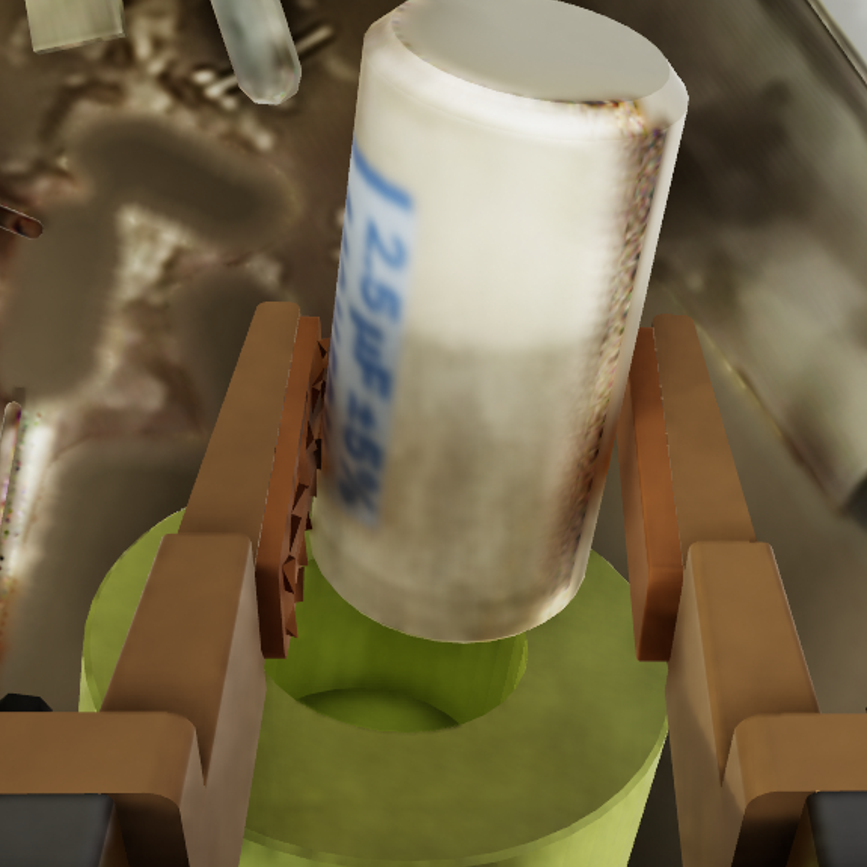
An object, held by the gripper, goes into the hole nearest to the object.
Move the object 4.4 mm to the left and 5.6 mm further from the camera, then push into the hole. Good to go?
Not yet. Swing the object's rear end 4.4° further from the camera, pivoting on its leading end. Then make that move, and push it straight in.
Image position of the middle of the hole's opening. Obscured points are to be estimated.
(392, 633)
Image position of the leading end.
(448, 548)
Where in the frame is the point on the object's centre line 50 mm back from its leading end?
(528, 134)
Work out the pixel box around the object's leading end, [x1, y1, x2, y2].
[307, 462, 583, 650]
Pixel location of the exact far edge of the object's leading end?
(463, 465)
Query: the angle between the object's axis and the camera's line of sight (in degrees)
49.2°
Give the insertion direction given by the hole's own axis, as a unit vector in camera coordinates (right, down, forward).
[-0.22, 0.87, 0.43]
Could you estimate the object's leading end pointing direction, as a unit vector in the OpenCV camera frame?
[-0.21, 0.84, 0.50]
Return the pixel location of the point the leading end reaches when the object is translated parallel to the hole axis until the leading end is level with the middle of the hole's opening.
(424, 671)
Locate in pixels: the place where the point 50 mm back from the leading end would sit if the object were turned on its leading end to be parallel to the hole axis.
(535, 119)
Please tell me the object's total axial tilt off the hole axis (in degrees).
4.5°
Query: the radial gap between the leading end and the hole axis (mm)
7.1 mm
